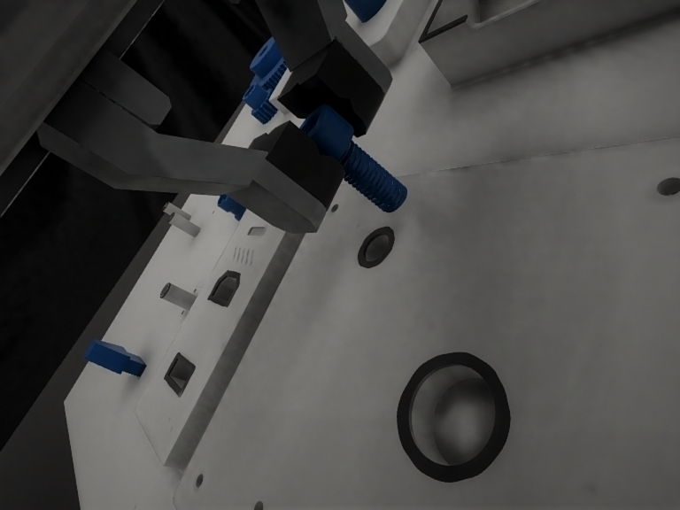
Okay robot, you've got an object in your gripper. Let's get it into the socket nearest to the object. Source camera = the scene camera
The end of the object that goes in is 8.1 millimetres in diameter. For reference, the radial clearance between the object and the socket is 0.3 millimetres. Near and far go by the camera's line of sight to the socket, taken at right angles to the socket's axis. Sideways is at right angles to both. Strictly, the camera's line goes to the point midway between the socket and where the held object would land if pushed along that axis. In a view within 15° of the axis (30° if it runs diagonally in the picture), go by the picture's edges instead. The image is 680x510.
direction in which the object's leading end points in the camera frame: [0.73, 0.49, 0.47]
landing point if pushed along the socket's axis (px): (413, 216)
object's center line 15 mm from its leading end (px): (352, 163)
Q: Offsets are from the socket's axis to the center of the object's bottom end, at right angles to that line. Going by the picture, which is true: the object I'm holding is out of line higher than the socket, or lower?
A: higher
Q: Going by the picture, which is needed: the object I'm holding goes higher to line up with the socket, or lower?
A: lower
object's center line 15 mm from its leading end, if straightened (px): (355, 163)
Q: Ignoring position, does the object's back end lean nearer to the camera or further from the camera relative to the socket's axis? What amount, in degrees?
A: 5° further
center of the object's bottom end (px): (395, 199)
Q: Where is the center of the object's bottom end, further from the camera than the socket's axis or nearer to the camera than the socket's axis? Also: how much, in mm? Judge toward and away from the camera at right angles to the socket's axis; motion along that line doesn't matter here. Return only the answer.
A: 3.6 mm nearer
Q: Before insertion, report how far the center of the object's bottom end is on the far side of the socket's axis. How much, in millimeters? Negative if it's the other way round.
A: -3.6
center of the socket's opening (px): (375, 247)
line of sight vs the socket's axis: 54°
